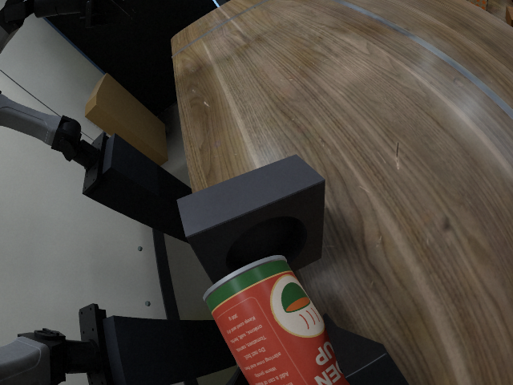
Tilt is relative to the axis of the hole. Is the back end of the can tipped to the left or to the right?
right
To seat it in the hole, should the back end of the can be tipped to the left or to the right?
left
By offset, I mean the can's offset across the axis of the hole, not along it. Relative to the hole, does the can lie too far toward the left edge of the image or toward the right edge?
It lies too far toward the left edge.
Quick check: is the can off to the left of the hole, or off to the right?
It's off to the left.
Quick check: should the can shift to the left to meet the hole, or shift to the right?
It should shift to the right.
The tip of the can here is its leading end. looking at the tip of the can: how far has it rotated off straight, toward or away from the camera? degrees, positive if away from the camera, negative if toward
-18°
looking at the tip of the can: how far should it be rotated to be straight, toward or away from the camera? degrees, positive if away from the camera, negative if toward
+18°
